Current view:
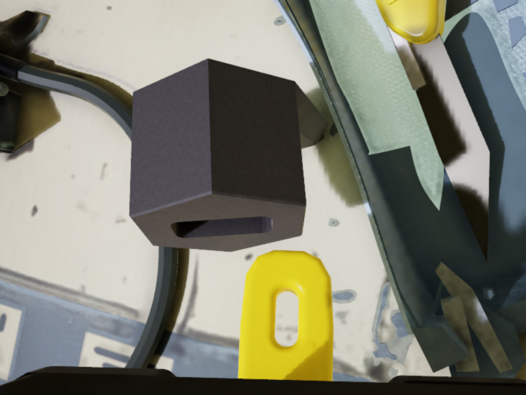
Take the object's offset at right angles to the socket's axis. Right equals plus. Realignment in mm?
-18.1 mm

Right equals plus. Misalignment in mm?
18.1 mm

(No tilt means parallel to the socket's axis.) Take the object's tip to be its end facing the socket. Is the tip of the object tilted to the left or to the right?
The tip is tilted to the right.

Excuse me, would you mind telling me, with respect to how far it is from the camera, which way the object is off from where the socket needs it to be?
Too near the camera

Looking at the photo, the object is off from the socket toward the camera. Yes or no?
Yes
